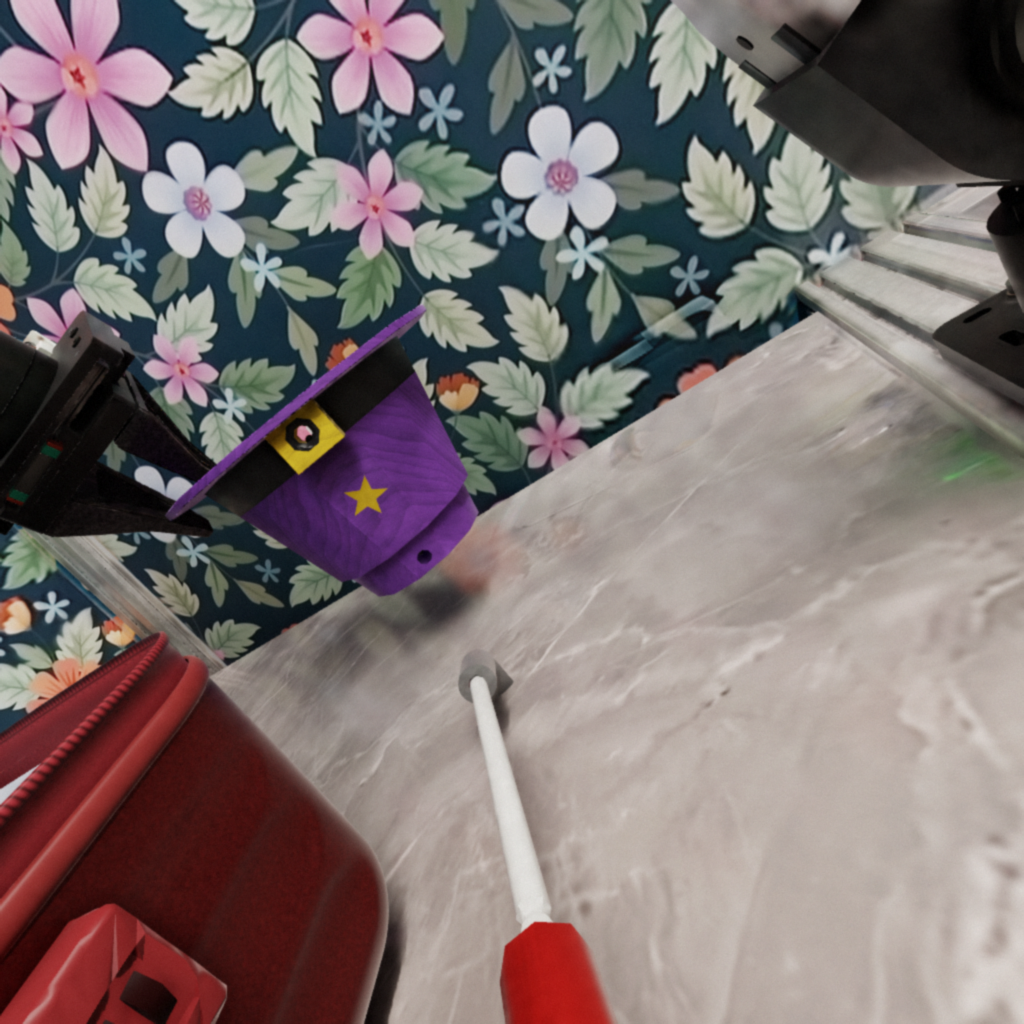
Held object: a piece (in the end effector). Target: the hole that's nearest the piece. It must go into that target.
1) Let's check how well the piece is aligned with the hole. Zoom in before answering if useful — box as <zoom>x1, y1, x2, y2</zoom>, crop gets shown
<zoom>420, 620, 520, 720</zoom>
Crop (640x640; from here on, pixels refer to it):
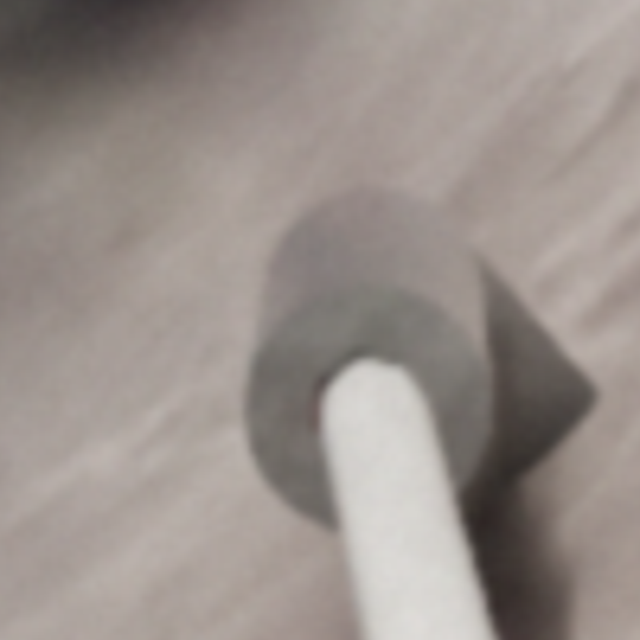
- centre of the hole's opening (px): (368, 410)
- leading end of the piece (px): (363, 374)
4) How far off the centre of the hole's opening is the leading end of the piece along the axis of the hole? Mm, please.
Can't tell exactly when looking along the axis: roughly 0 to 24 mm. A side view would help.
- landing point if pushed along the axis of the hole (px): (363, 367)
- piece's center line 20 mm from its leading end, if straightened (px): (359, 449)
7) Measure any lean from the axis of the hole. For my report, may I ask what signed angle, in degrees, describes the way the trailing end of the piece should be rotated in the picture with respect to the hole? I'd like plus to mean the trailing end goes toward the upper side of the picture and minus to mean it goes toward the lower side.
+5°
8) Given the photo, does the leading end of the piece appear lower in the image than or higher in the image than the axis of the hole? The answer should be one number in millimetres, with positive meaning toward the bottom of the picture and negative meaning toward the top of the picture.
-2.6
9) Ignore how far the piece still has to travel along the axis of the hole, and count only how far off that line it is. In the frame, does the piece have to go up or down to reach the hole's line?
It has to go down in the frame.
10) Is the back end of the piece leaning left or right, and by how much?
Right, 5°
